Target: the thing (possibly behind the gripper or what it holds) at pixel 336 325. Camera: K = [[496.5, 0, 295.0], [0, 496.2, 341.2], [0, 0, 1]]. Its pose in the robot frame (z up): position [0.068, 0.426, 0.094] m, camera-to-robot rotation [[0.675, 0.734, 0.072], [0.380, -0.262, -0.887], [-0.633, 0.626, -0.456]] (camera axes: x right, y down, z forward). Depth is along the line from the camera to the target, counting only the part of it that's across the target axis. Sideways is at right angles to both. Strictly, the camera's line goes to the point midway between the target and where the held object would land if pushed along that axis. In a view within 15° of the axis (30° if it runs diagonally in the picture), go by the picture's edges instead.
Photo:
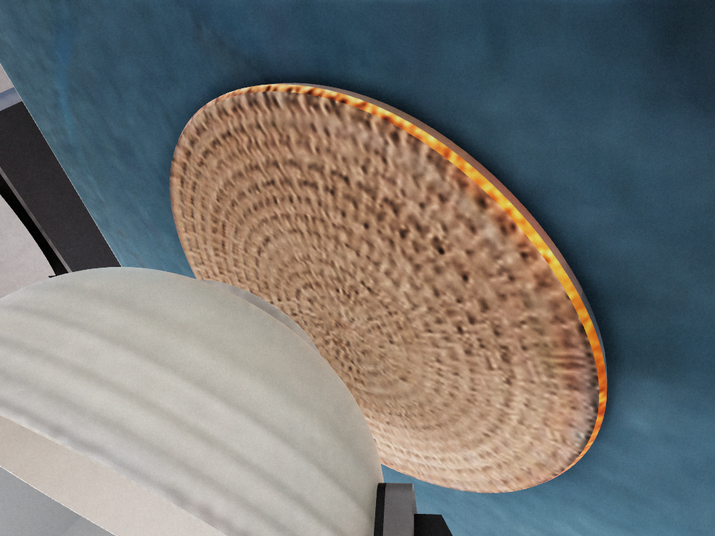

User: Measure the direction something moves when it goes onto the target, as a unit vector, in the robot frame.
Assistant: [0.00, 0.00, -1.00]

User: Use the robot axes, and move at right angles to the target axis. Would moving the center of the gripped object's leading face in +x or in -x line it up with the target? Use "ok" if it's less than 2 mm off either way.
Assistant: +x

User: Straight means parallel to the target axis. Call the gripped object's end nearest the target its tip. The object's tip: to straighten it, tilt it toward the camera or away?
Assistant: Toward, by 5°.

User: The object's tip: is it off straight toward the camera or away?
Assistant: Away, by 5°.

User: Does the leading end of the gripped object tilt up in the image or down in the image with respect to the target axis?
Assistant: Up

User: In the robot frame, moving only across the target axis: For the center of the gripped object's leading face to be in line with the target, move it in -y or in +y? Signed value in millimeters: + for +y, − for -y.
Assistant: -5.8
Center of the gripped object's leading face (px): (245, 342)
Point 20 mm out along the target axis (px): (298, 364)
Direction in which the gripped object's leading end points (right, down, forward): [0.42, -0.75, 0.51]
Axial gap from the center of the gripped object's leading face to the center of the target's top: 30.7 mm
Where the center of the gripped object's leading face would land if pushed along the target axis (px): (309, 282)
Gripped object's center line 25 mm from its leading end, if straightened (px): (182, 400)
